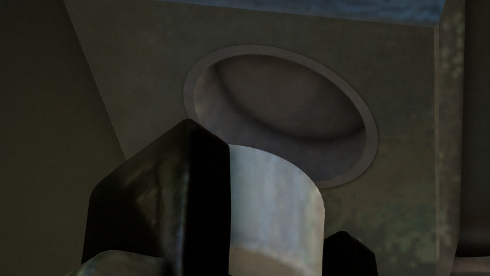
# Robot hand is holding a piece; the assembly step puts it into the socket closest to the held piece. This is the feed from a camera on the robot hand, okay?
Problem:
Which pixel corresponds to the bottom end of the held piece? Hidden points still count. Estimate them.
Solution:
(229, 201)
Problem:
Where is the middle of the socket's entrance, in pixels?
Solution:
(278, 122)
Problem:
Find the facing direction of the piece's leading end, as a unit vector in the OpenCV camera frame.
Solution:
[0.06, -0.81, 0.58]
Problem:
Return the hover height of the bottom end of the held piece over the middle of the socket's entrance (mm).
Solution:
20 mm
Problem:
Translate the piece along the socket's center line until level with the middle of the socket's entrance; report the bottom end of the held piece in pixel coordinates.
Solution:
(269, 109)
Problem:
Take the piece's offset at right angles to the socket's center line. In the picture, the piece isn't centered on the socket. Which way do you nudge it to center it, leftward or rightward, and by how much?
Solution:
Rightward, 2 mm
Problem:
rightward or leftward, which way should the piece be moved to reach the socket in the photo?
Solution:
rightward
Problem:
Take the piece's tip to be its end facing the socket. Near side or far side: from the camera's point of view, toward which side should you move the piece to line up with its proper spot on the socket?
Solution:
Far side
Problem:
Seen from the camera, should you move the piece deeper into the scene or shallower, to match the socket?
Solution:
Deeper
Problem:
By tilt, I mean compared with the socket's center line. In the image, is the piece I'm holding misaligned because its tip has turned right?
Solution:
No
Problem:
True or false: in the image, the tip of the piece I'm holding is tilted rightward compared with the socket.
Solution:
False
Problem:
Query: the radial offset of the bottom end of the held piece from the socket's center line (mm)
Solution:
3 mm
